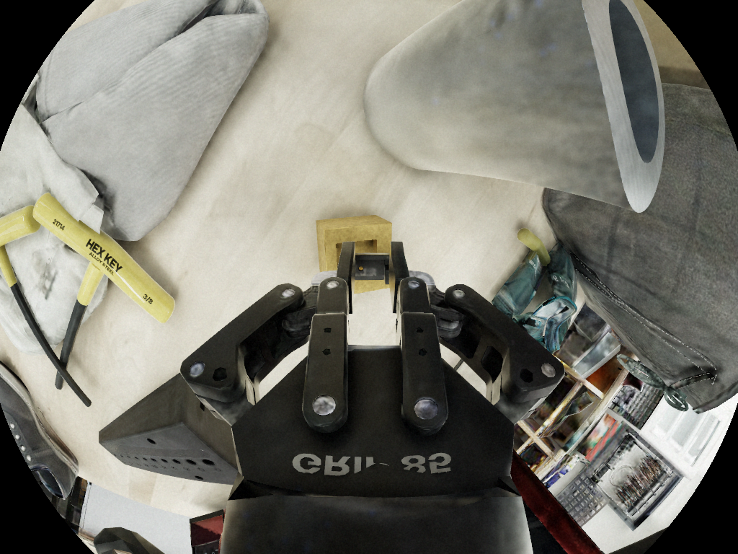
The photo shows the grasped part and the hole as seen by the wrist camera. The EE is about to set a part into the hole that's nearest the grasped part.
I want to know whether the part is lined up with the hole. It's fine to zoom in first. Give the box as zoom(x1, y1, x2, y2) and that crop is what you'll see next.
zoom(310, 200, 410, 300)
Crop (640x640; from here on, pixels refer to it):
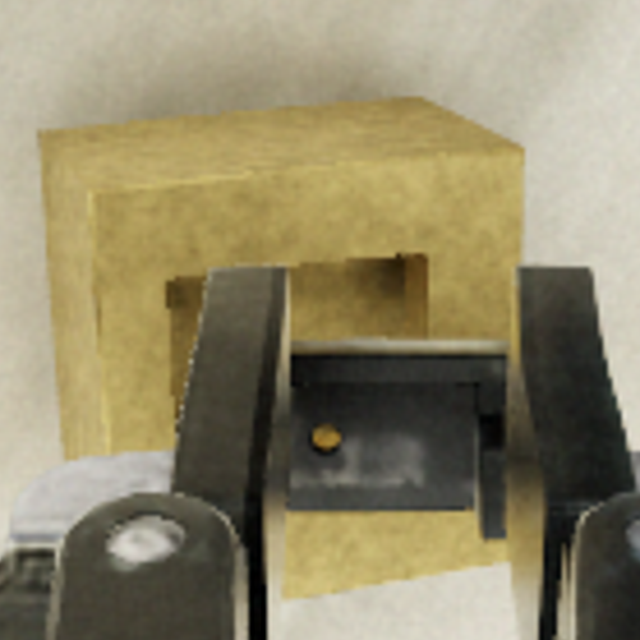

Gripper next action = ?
Swing the part's tail end 20 degrees right, pivoting on its leading end. Move the part 5.0 mm left and 2.3 mm up in the image. Then push it straight in.

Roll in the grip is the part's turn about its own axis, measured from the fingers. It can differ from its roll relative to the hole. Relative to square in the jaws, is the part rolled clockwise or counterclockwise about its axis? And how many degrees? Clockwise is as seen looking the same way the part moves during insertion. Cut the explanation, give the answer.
counterclockwise, 2 degrees

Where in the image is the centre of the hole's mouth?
(303, 364)

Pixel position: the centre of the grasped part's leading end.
(395, 423)

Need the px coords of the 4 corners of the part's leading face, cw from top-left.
(268, 339), (519, 334), (516, 505), (275, 509)

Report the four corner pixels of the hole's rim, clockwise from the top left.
(166, 279), (429, 249), (429, 442), (177, 480)

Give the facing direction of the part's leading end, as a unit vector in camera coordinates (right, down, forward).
[-0.01, -0.40, 0.92]

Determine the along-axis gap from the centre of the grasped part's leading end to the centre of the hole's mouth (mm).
12.3 mm

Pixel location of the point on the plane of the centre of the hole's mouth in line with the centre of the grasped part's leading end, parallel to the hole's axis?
(351, 380)

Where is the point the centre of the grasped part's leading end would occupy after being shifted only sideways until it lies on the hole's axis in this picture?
(344, 406)

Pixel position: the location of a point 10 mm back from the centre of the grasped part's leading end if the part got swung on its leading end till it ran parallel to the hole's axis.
(435, 463)
